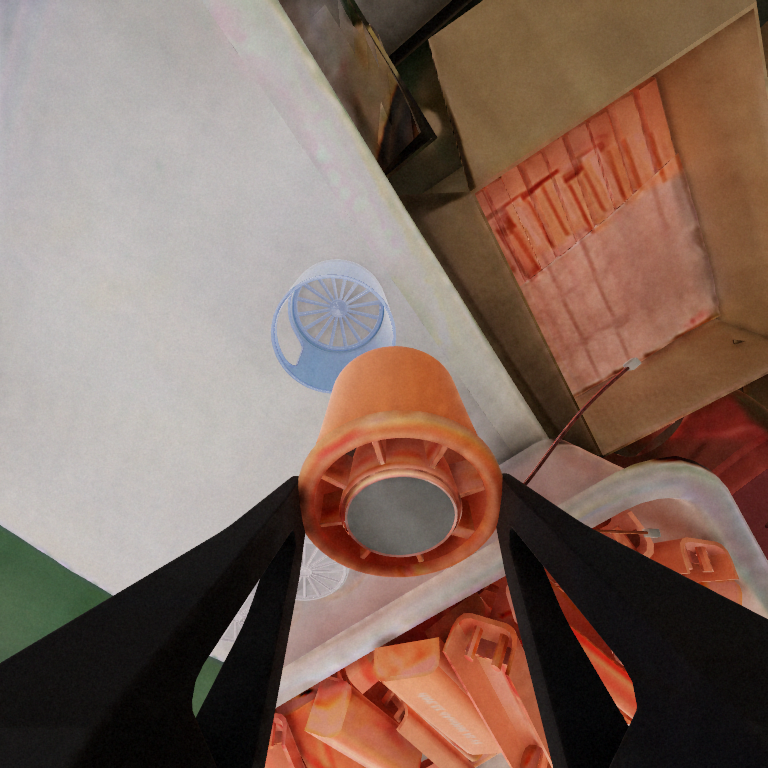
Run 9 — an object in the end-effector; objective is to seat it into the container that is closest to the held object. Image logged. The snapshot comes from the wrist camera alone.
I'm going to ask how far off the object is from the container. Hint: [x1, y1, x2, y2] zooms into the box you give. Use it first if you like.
[200, 210, 570, 580]
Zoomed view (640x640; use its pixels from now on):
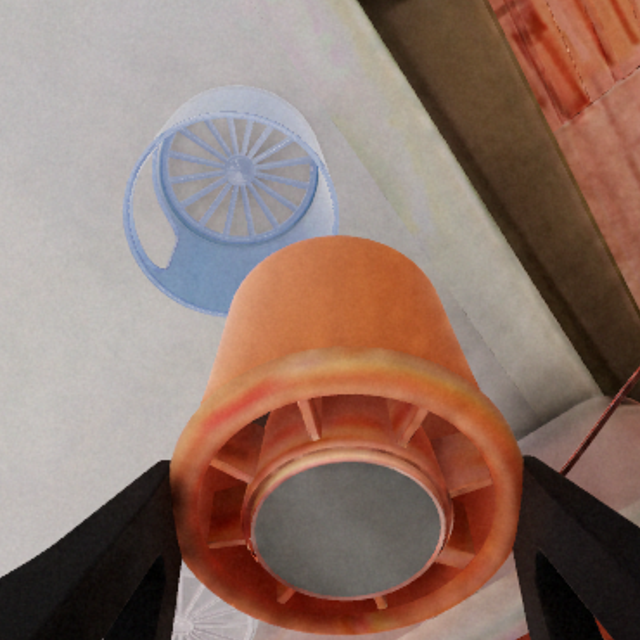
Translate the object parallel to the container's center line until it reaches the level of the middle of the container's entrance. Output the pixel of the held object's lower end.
[324, 275]
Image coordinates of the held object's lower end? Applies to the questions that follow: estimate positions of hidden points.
[335, 334]
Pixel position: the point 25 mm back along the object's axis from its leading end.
[339, 400]
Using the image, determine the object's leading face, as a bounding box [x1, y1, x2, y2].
[227, 234, 444, 421]
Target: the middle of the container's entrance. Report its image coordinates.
[232, 221]
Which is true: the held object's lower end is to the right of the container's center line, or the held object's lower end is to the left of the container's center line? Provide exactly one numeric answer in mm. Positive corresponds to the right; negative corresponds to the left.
+24
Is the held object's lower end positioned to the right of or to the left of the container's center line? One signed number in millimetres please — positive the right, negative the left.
+24
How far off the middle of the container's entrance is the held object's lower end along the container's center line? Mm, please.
34 mm
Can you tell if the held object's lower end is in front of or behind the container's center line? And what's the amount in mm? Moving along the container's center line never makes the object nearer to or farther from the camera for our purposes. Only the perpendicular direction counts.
16 mm behind
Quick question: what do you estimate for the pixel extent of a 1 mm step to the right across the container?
3.9
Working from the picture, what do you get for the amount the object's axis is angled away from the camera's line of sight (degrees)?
31
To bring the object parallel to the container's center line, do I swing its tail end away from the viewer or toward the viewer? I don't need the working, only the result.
toward
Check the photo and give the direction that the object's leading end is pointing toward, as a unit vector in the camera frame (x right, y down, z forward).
[-0.01, -0.47, 0.88]
